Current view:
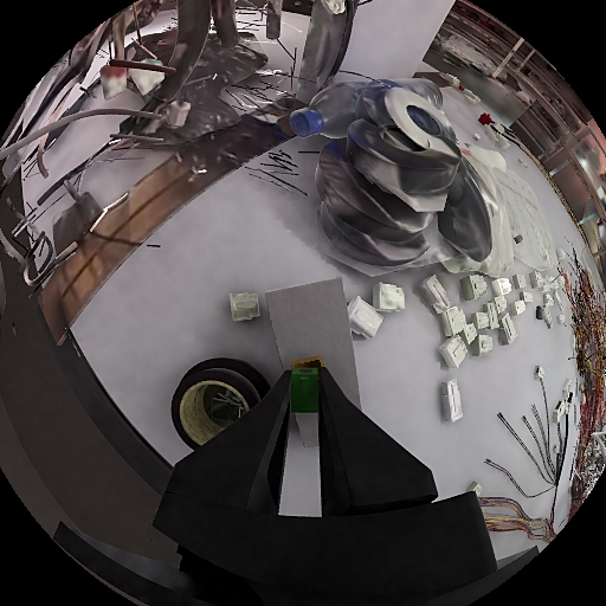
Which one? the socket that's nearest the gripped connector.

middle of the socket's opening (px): (310, 381)
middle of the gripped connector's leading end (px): (305, 385)
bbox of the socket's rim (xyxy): [294, 359, 328, 400]
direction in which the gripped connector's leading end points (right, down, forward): [0.03, -0.14, 0.99]
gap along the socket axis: 1.1 mm
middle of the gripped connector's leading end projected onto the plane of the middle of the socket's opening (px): (304, 384)
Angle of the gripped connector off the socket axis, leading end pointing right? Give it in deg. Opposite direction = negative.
3
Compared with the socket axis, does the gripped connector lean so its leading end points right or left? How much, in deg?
3° right
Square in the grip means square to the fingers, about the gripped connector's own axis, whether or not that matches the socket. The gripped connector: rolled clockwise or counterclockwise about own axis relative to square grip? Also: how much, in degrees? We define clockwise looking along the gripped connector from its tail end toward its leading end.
1° counterclockwise
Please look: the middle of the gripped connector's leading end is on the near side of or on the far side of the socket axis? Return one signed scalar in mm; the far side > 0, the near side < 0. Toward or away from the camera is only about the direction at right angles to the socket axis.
1.8
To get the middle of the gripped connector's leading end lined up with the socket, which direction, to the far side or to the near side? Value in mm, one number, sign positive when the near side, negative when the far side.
1.8
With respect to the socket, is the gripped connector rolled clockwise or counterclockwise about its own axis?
clockwise
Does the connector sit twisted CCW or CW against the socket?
It sits twisted 11° CW.
